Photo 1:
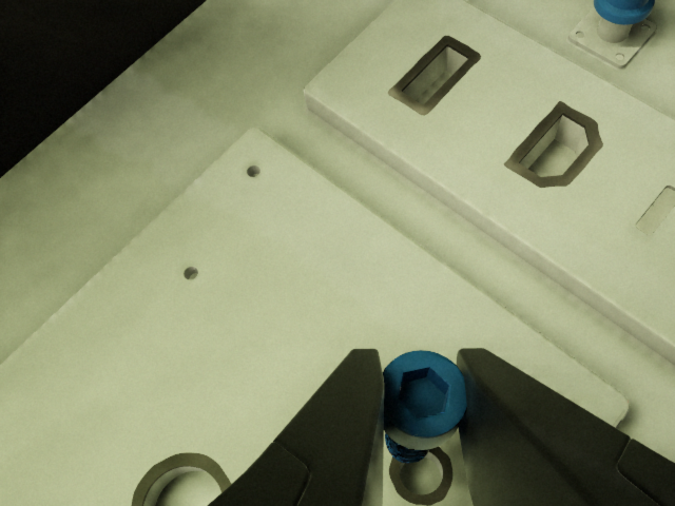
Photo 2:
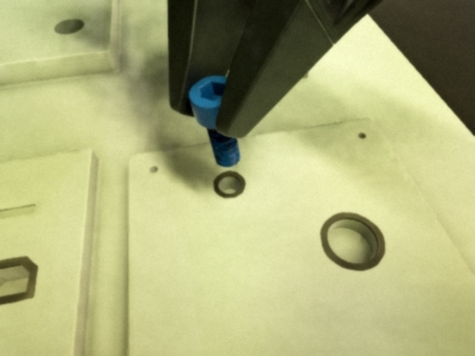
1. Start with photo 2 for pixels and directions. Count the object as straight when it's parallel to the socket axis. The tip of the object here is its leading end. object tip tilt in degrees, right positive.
6
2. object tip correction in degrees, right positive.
-6
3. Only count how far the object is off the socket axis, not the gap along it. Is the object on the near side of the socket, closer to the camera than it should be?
Yes
